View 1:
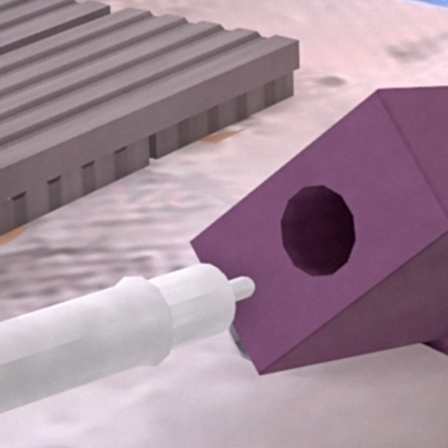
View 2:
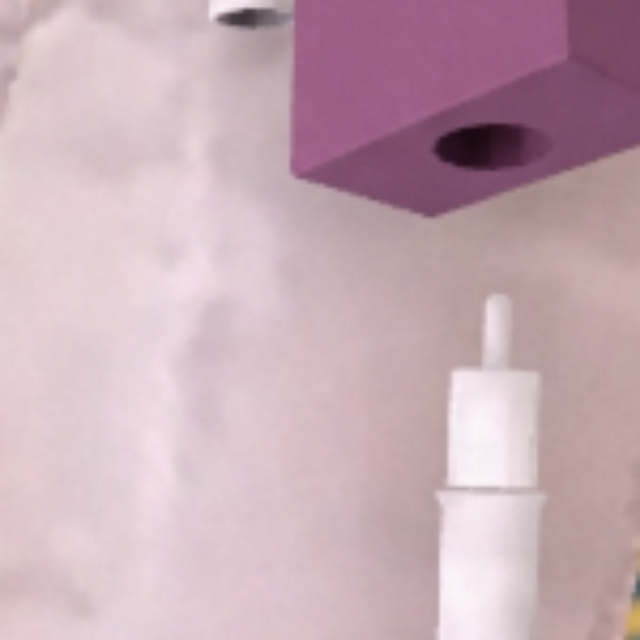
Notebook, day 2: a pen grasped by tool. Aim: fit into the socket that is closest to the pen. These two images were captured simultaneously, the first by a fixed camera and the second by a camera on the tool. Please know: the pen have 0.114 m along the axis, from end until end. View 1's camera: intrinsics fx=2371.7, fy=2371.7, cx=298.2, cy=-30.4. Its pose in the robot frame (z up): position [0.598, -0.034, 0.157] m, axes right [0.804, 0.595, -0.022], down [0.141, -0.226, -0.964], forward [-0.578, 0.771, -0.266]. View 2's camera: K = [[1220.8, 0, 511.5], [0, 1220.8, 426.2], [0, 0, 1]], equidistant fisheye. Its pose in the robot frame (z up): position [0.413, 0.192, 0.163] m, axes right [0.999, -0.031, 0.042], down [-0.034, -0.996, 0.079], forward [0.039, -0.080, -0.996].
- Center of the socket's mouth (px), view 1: (317, 230)
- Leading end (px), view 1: (251, 284)
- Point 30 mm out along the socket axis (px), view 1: (182, 247)
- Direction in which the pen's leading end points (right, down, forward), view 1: [0.65, -0.12, 0.75]
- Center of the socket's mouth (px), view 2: (492, 147)
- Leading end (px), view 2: (498, 294)
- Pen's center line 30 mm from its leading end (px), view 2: (489, 575)
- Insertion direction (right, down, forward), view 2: [-0.04, -0.98, 0.17]
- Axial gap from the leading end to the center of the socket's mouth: 14 mm
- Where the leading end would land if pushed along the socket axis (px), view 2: (493, 169)
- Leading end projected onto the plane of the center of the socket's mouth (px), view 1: (313, 275)
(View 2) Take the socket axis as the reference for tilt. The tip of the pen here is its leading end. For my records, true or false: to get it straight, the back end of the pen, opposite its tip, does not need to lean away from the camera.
True
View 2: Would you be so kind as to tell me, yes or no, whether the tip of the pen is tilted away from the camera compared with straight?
No
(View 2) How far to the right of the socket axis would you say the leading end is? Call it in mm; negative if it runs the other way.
0
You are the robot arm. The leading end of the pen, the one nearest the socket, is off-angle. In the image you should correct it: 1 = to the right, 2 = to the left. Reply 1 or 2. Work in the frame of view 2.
2
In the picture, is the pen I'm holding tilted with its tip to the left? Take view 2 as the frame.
No
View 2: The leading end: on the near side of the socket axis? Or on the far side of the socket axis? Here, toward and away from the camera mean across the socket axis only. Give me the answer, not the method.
Far side
